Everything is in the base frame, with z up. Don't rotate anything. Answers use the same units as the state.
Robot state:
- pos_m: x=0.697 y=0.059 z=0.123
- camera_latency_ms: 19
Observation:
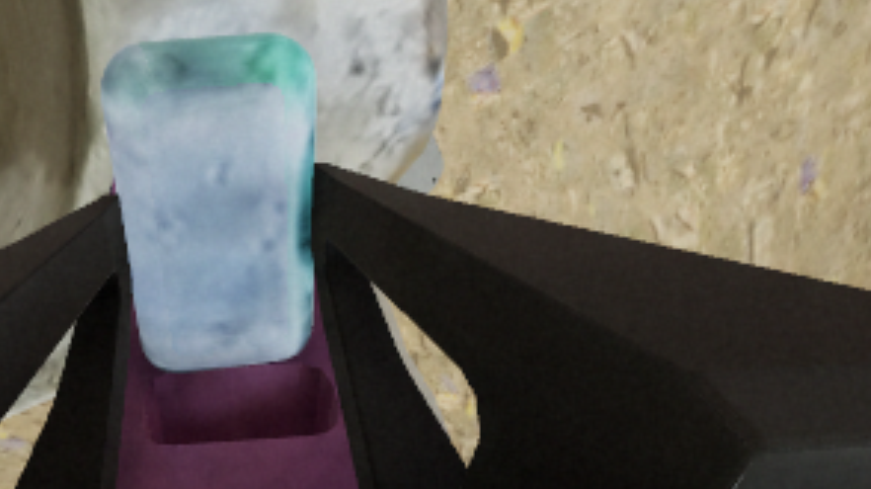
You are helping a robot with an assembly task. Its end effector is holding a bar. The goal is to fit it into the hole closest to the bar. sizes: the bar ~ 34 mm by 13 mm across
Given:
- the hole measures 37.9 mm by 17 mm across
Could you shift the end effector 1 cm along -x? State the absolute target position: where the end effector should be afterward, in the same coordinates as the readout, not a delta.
x=0.687 y=0.059 z=0.123
